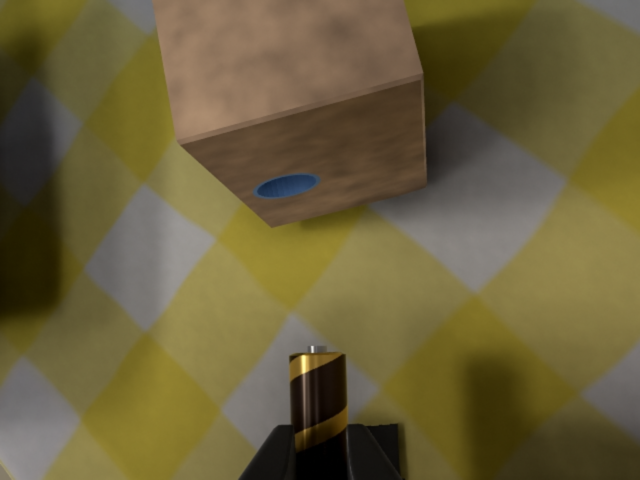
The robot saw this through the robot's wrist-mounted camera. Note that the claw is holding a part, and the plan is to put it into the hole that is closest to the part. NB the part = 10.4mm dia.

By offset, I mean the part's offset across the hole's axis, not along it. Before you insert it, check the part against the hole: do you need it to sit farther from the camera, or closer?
Farther
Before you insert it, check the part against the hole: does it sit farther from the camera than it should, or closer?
Closer
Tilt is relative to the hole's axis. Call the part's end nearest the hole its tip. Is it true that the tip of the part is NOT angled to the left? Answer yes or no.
yes
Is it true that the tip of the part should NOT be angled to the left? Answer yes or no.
no
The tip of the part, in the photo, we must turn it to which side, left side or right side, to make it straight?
left
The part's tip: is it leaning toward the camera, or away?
toward
